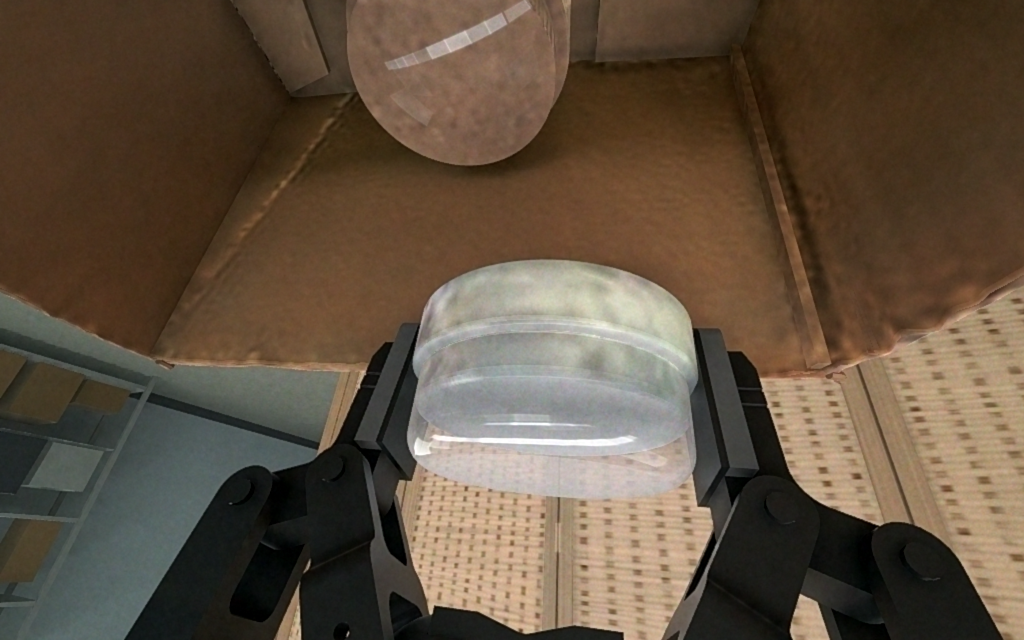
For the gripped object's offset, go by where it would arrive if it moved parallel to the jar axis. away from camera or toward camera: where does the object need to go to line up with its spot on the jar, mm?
toward camera, 24 mm
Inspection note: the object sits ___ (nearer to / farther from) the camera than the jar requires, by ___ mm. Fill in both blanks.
Farther from, 24 mm
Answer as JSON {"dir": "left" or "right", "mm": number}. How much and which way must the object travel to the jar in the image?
{"dir": "left", "mm": 37}
